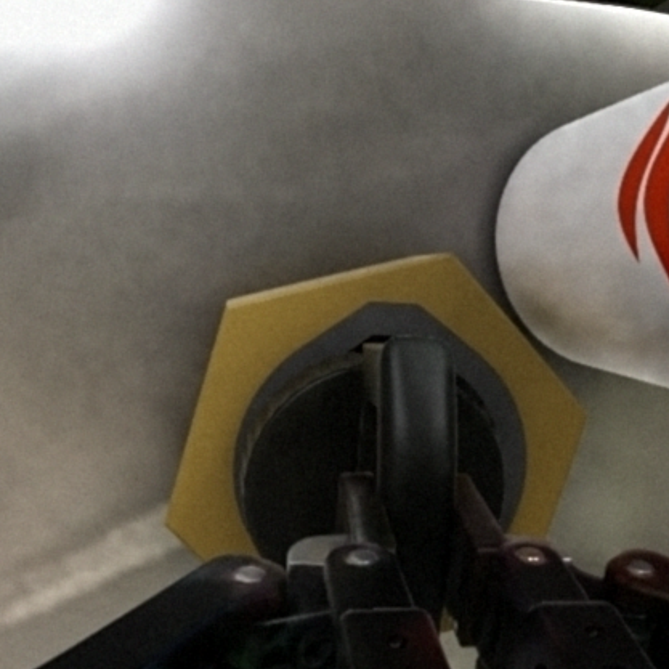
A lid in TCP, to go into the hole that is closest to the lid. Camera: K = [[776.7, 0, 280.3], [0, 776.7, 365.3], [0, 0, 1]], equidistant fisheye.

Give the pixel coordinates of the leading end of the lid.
(365, 474)
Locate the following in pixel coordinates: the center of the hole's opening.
(384, 471)
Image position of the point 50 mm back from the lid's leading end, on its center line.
(400, 534)
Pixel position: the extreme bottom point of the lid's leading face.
(361, 588)
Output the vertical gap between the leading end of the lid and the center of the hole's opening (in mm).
6.3 mm
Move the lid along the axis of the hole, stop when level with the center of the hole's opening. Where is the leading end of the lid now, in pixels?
(361, 468)
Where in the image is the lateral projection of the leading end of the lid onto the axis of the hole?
(388, 477)
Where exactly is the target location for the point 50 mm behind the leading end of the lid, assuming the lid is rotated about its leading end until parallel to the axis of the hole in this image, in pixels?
(402, 532)
